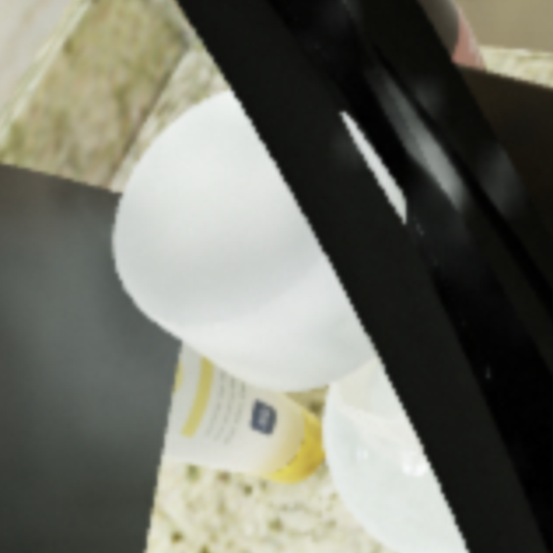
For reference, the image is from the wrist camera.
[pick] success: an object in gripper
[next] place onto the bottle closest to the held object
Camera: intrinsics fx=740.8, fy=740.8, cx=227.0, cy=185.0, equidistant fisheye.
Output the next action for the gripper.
It's lined up and straight, so guide it straight on.
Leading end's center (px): [305, 273]
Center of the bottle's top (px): [390, 353]
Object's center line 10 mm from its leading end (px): [265, 233]
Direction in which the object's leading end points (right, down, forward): [0.50, 0.51, 0.70]
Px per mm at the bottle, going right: 6.4
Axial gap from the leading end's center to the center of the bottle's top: 31.0 mm
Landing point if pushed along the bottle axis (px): [393, 356]
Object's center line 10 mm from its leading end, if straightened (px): [264, 234]
